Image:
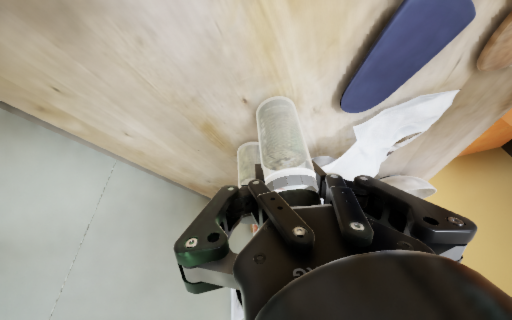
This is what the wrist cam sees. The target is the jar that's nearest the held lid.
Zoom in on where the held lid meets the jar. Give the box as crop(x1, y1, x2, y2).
crop(240, 150, 350, 260)
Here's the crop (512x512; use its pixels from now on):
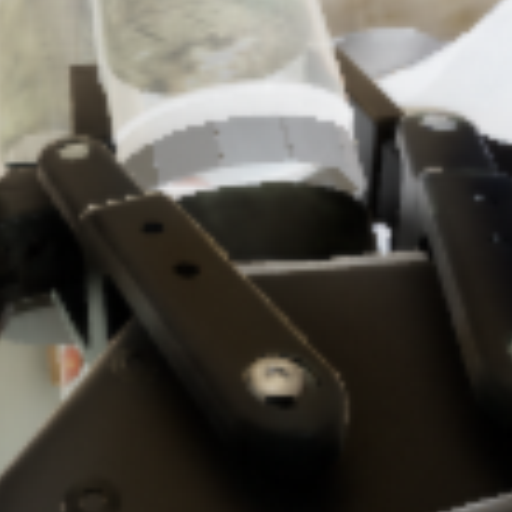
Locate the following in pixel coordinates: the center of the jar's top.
[240, 210]
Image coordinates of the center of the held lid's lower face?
[234, 241]
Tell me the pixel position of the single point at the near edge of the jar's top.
[232, 164]
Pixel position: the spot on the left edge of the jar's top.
[123, 230]
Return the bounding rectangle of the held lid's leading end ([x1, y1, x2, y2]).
[102, 180, 370, 287]
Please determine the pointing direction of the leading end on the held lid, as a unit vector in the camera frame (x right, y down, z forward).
[-0.07, -0.80, 0.59]
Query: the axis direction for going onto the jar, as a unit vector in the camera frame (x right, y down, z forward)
[-0.09, -0.84, 0.54]
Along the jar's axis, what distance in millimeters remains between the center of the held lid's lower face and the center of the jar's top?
3.1 mm
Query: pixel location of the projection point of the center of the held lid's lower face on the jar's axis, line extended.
[244, 226]
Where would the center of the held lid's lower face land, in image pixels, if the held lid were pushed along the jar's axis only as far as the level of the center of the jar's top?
[230, 225]
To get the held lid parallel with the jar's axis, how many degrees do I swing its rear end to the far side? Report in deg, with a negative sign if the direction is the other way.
4.0
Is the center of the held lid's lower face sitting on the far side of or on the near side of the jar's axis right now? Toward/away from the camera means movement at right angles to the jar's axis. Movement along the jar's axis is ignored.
Far side
